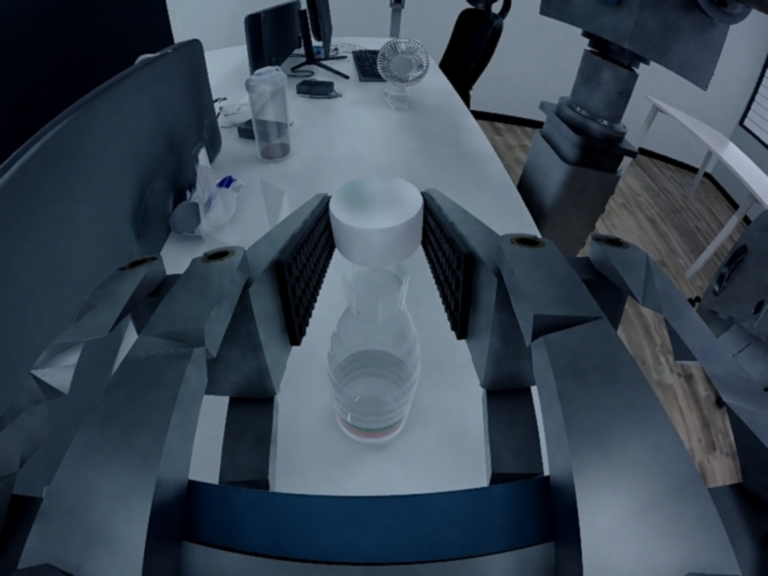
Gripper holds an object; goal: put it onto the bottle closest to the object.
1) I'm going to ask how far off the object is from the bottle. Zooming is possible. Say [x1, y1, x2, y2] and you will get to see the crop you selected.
[270, 170, 450, 350]
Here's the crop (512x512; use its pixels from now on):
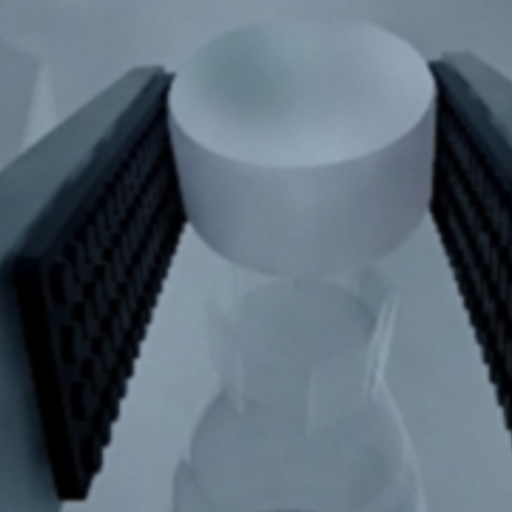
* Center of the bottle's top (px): (301, 295)
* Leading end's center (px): (307, 195)
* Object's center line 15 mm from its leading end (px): (302, 105)
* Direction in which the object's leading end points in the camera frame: [0.03, 0.64, 0.76]
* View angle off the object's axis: 49°
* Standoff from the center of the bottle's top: 16.1 mm
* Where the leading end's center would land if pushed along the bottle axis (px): (303, 275)
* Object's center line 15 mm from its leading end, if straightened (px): (312, 107)
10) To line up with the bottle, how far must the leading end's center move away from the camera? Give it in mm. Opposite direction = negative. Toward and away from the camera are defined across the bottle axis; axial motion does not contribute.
-4.0
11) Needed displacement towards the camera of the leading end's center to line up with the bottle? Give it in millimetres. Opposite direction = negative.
4.0
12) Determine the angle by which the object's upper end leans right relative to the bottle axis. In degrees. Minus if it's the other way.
-5
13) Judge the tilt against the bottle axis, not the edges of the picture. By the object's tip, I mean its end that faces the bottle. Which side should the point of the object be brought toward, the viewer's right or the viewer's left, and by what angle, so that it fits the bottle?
The viewer's left, 5°
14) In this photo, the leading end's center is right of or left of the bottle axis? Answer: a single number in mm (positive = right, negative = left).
0.0
